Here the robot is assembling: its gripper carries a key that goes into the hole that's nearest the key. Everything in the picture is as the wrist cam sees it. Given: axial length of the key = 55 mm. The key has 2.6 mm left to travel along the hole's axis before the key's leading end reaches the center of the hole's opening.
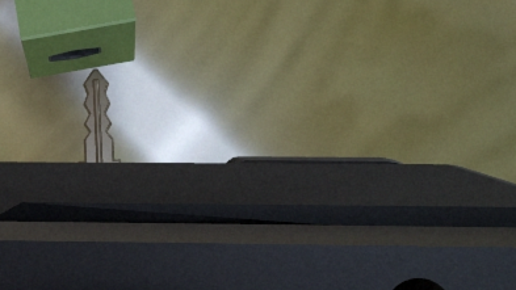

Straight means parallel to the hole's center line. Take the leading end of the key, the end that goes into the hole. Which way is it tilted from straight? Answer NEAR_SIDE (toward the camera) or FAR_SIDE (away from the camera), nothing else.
NEAR_SIDE
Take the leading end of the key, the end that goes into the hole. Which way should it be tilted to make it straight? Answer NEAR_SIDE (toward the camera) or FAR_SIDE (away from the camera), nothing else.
FAR_SIDE
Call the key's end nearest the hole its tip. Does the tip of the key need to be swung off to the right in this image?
No.
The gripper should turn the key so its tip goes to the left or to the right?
So the tip goes to the left.
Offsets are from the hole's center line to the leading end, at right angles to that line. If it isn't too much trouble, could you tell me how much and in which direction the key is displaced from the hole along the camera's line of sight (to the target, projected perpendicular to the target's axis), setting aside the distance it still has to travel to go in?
2.8 mm away from the camera
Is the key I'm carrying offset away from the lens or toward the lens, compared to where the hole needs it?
It's offset away from the lens.
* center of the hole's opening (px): (75, 54)
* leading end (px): (95, 69)
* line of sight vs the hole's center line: 63°
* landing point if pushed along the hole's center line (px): (93, 57)
